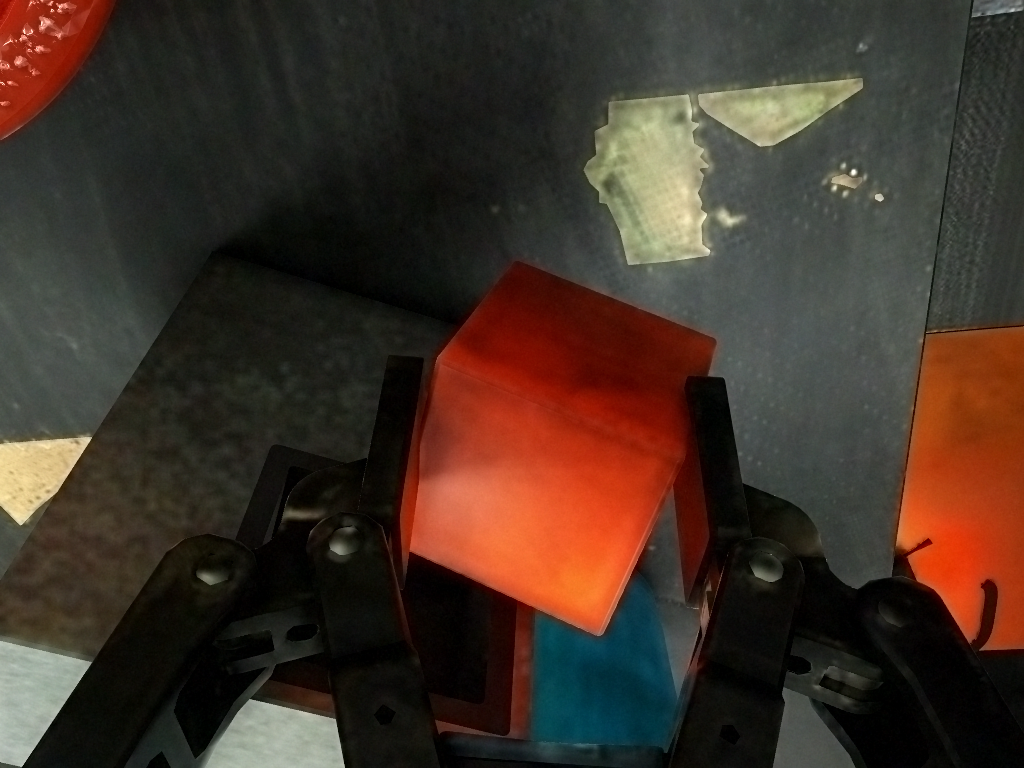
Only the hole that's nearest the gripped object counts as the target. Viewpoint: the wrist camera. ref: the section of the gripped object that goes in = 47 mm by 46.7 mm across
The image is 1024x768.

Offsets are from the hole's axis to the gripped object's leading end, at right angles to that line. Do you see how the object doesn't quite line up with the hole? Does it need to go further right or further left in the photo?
It needs to go further left.

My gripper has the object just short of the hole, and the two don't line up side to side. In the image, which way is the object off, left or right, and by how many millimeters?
Right, 25 mm

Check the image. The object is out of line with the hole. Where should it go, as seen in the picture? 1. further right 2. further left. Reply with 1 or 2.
2

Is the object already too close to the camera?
No

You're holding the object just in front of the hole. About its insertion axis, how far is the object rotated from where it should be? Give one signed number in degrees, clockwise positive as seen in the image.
+16°

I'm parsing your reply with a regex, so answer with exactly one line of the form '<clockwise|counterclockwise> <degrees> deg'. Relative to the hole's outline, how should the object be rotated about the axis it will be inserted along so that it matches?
counterclockwise 16 deg

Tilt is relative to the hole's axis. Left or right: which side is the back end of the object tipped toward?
Left

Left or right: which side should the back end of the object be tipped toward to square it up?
Right

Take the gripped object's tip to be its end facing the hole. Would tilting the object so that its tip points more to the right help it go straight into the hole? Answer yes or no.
no

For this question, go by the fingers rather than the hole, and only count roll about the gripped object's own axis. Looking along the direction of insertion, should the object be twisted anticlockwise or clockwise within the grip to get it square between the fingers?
anticlockwise

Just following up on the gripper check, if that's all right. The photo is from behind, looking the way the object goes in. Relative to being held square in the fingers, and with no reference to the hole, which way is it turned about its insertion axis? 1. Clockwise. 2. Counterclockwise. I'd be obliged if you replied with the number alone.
1

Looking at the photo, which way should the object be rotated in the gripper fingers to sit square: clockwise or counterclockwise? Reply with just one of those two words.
counterclockwise
